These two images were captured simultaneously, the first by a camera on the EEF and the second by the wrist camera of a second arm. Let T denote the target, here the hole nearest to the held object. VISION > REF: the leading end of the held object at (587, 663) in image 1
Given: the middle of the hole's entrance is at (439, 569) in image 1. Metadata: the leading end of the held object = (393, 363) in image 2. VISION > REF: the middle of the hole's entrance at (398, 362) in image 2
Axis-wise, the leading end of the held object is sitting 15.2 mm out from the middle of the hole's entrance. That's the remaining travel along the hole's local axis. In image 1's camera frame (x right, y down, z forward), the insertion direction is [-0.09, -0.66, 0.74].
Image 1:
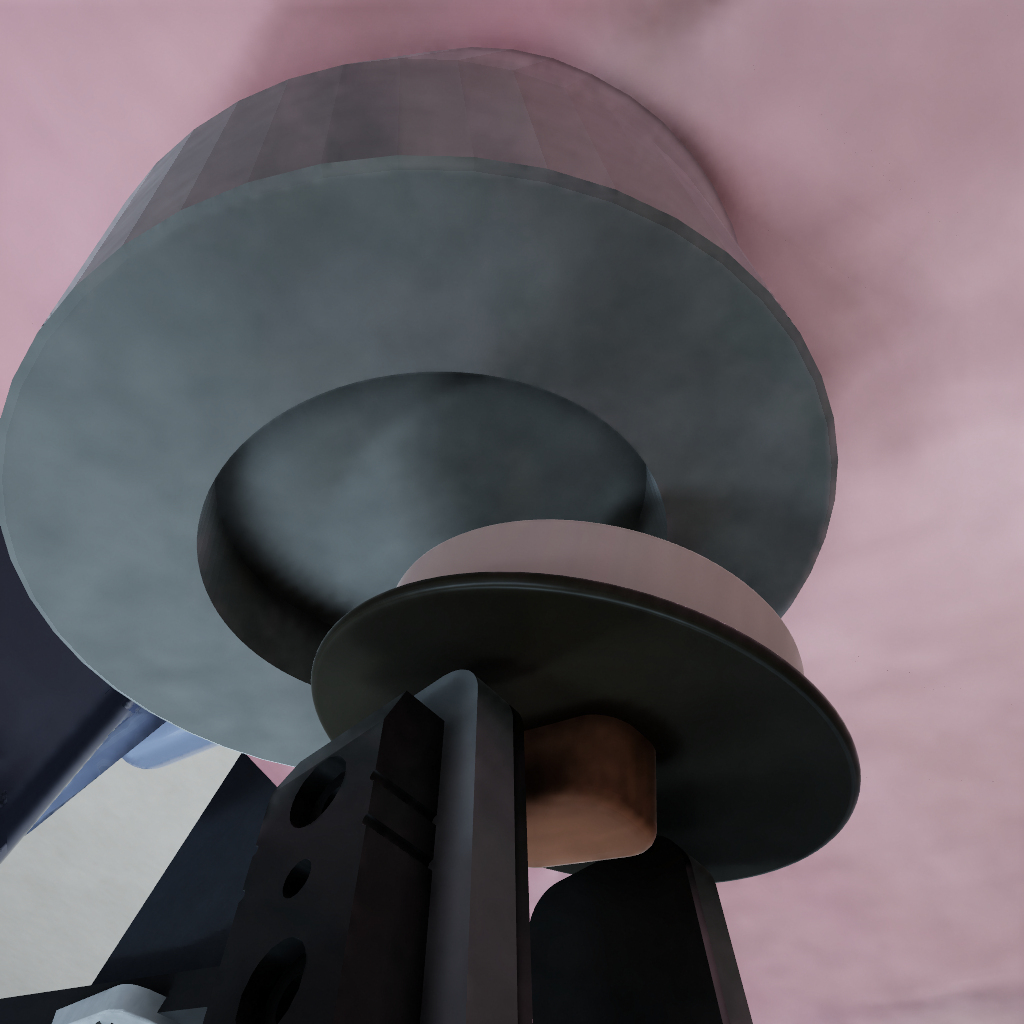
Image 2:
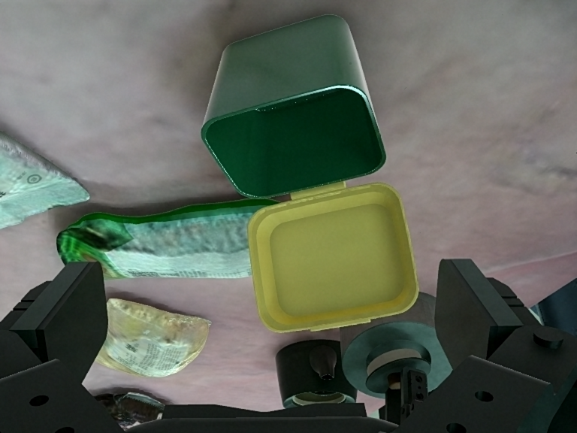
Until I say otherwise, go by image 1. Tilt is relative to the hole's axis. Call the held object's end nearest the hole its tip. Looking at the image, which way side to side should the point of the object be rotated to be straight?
Left
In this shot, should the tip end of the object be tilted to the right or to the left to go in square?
It should be tilted to the left.
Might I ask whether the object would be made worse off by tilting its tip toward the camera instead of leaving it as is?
Yes
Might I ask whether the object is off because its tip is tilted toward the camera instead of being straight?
Yes
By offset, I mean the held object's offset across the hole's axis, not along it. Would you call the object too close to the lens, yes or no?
No
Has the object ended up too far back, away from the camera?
Yes
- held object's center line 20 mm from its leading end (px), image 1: (556, 818)
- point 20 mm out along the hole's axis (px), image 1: (444, 695)
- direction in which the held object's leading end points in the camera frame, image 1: [0.23, -0.69, 0.69]
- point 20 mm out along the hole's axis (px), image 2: (401, 379)
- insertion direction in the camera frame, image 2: [0.02, -0.55, 0.84]
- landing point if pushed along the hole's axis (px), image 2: (391, 350)
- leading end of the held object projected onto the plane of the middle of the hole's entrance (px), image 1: (569, 574)
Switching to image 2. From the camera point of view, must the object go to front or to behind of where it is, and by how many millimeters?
To behind, 17.1 mm
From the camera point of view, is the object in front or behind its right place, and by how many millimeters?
In front, 17.1 mm
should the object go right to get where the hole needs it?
yes
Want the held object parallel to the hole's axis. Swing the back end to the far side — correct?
no
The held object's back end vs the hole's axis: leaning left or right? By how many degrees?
right, 10°
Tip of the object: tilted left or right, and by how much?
Left by 10°
